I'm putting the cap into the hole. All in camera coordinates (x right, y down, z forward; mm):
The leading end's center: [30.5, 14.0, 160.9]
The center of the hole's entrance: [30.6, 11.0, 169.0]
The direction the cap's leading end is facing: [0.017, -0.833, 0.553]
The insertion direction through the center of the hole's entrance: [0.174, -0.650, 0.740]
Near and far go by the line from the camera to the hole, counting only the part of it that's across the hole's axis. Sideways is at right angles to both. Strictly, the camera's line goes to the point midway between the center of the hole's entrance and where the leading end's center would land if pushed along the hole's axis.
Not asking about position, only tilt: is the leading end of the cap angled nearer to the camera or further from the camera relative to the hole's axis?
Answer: nearer
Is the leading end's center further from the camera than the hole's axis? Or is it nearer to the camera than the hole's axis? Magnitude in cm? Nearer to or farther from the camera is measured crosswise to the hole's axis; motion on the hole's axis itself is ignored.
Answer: nearer, 0.30 cm
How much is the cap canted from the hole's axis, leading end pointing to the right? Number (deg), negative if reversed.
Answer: -7.4
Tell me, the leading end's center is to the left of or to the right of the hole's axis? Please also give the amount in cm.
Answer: right, 0.16 cm
